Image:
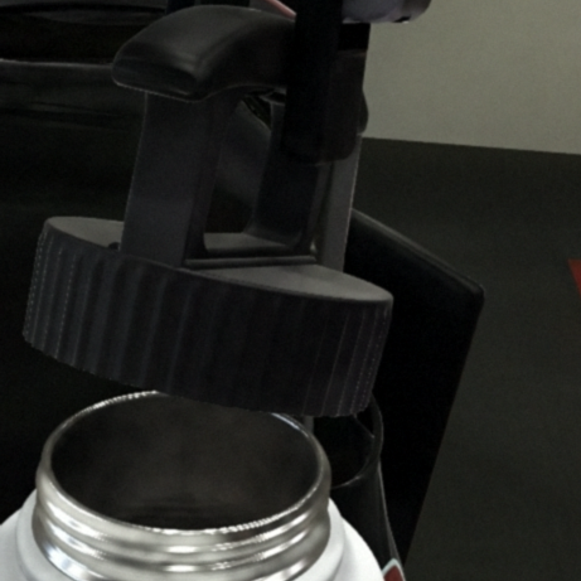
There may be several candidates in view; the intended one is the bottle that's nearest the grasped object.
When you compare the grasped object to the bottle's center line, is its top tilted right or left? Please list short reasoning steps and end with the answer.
Leading end at [198, 367]
50 mm back along its center line: [253, 117]
If it were straight, that would be at [210, 124]
The difference has a component of 44.0 px right
At about 5.38 px/mm, that's 44.0 / 5.38 = 8.2 mm
Its top leans asin(8.2 / 50) = 9° that way, so its leading end points left
Final answer: Right
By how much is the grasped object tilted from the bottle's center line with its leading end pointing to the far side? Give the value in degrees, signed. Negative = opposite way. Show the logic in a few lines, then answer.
If it were straight, the grasped object would be seen about 63° from end-on
It's seen about 80° from end-on
Its top leans 80 - 63 = 17° to the far side, so its leading end points to the near side
Final answer: -17
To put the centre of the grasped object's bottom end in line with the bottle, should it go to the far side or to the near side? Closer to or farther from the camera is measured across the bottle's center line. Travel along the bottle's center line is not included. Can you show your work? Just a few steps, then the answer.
Leading end at [198, 367], bottle at [186, 454]
Gap along the axis ≈ 21.1 mm
Pushed straight on, it lands at [193, 460]
Its miss has a component of 5.8 px to the near side
Scale that way ≈ 2.54 px/mm
Offset = 5.8 / 2.54 = 2.3 mm
Final answer: Far side
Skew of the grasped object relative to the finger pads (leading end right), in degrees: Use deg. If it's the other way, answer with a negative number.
-1
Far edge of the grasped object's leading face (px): [191, 338]
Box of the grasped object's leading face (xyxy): [22, 323, 367, 417]
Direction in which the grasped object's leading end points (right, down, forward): [-0.23, 0.97, 0.11]
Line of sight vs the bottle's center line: 59°
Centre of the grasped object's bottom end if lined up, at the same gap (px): [190, 362]
